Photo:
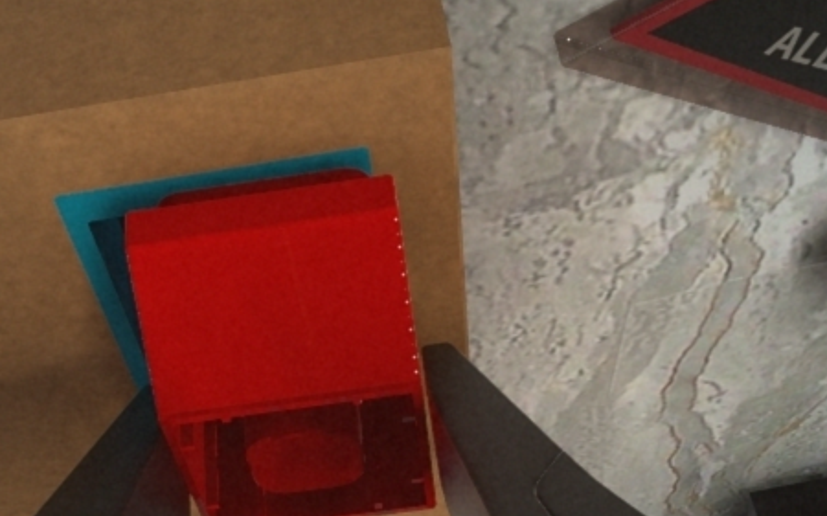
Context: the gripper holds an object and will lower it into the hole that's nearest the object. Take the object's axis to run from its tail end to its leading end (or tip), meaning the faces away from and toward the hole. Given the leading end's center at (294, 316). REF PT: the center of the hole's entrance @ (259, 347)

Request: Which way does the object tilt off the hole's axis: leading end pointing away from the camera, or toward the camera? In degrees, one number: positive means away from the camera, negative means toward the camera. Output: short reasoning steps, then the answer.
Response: Leading end at (294, 316)
20 mm back along its center line: (304, 441)
If it were straight, that would be at (307, 440)
The difference has a component of 0.4 px away from the camera
At about 3.94 px/mm, that's 0.4 / 3.94 = 0.1 mm
Its tail end leans asin(0.1 / 20) = 0° that way
Final answer: 0
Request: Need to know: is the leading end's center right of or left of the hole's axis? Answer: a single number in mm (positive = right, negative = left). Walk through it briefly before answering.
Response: Leading end at (294, 316), hole at (259, 347)
Gap along the axis ≈ 1.2 mm
Pushed straight in, it lands at (293, 309)
Its miss has a component of 37.0 px right
Scale that way ≈ 7.1 px/mm
Offset = 37.0 / 7.1 = 5.2 mm
Final answer: 5.2
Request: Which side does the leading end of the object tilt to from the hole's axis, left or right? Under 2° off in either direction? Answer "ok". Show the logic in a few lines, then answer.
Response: Leading end at (294, 316)
20 mm back along its center line: (304, 441)
If it were straight, that would be at (307, 440)
The difference has a component of 3.1 px left
At about 7.72 px/mm, that's 3.1 / 7.72 = 0.4 mm
Its tail end leans asin(0.4 / 20) = 1° that way, so its leading end points right
Final answer: ok
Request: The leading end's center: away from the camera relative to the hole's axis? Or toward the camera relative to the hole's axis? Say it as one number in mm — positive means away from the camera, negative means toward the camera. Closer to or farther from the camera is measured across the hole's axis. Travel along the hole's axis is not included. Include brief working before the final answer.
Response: Leading end at (294, 316), hole at (259, 347)
Gap along the axis ≈ 1.2 mm
Pushed straight in, it lands at (293, 309)
Its miss has a component of 34.6 px toward the camera
Scale that way ≈ 4.12 px/mm
Offset = 34.6 / 4.12 = 8.4 mm
Final answer: -8.4
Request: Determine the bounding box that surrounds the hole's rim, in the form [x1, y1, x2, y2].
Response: [86, 179, 392, 472]
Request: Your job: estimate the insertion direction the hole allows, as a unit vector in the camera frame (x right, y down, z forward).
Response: [-0.10, -0.82, 0.56]
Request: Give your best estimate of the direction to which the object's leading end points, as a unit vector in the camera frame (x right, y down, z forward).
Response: [-0.08, -0.83, 0.56]
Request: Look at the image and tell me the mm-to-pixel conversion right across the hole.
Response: 7.0
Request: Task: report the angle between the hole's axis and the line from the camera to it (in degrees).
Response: 55°
